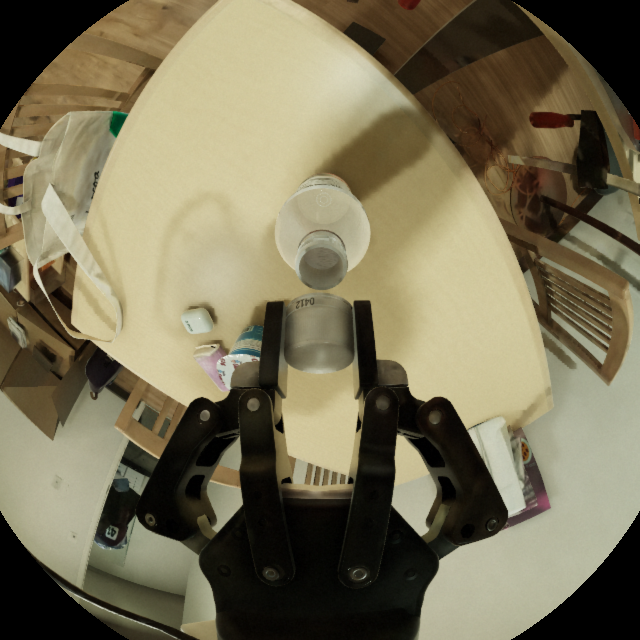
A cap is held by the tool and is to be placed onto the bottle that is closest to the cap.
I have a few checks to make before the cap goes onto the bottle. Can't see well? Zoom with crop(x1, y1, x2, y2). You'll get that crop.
crop(230, 170, 420, 360)
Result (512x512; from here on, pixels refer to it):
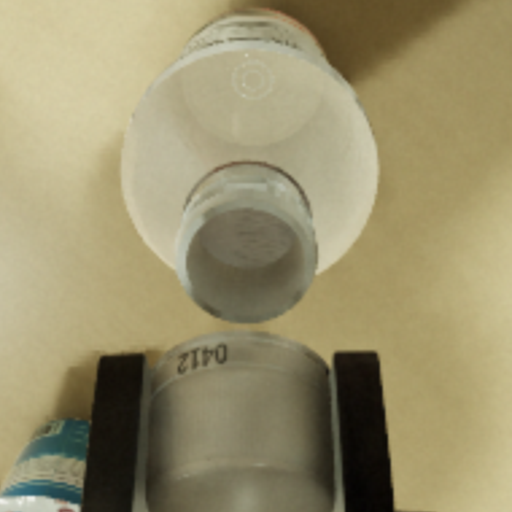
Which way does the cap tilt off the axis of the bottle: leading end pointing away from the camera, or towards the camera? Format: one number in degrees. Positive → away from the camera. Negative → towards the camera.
-18
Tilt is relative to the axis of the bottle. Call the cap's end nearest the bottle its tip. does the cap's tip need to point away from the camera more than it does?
yes
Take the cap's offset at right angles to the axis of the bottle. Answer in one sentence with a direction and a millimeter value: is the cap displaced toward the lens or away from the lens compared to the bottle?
It is displaced 15.6 mm away from the lens.
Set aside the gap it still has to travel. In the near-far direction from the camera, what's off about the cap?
It's too far from the camera.
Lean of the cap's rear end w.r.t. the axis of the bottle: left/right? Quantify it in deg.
1 degree right
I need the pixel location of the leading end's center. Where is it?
[241, 390]
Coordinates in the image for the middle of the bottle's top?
[245, 264]
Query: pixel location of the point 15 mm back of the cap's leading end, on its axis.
[240, 466]
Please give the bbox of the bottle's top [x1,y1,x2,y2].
[177, 199, 314, 323]
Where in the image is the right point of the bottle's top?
[315, 267]
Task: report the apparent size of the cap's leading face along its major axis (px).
189
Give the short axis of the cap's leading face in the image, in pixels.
112
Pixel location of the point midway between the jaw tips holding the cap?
[241, 383]
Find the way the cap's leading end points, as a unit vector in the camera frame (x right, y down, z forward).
[0.00, -0.82, 0.57]
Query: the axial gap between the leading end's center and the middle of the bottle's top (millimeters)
17.5
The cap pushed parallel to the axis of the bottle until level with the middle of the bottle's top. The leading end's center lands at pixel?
[243, 337]
